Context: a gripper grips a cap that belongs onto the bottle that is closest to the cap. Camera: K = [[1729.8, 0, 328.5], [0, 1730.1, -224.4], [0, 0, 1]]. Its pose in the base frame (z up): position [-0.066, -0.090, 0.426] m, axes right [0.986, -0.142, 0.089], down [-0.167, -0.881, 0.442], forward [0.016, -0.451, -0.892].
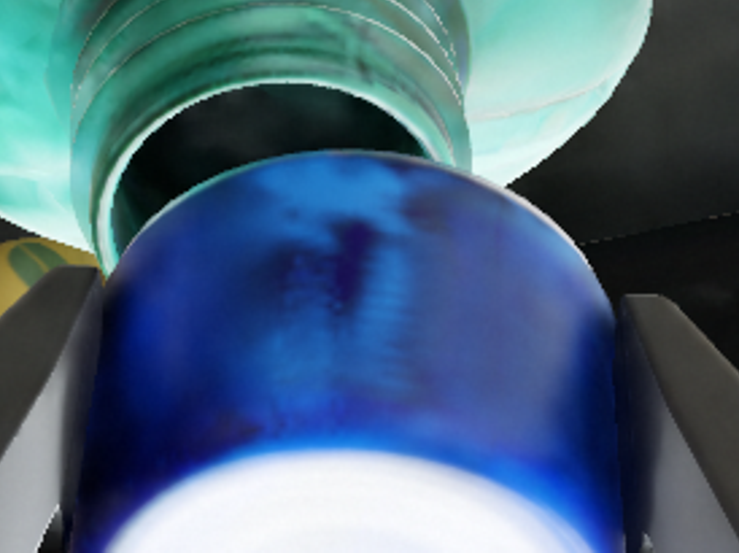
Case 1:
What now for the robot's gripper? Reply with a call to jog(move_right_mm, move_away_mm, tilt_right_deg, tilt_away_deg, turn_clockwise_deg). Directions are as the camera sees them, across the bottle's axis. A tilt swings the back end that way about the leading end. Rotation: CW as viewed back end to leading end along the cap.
jog(-4.5, -0.6, 8, -3, 0)
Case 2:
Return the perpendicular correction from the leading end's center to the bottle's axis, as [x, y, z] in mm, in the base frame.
[-4.4, 0.8, 0.0]
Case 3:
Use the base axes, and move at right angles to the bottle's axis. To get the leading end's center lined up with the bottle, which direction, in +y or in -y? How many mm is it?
+y, 0.8 mm
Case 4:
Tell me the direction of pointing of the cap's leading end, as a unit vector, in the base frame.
[0.14, 0.04, -0.99]
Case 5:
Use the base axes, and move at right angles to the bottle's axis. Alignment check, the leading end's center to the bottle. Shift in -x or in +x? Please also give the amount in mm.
-x, 4.4 mm
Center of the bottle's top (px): (277, 223)
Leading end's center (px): (355, 341)
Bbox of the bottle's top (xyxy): [88, 69, 462, 363]
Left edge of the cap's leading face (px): (100, 347)
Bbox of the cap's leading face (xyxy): [97, 144, 615, 512]
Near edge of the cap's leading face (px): (333, 144)
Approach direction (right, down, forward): [-0.09, -0.44, 0.89]
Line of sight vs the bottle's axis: 41°
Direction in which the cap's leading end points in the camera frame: [0.04, -0.50, 0.87]
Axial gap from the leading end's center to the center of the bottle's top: 12.0 mm
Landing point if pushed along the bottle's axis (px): (338, 221)
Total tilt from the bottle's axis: 8°
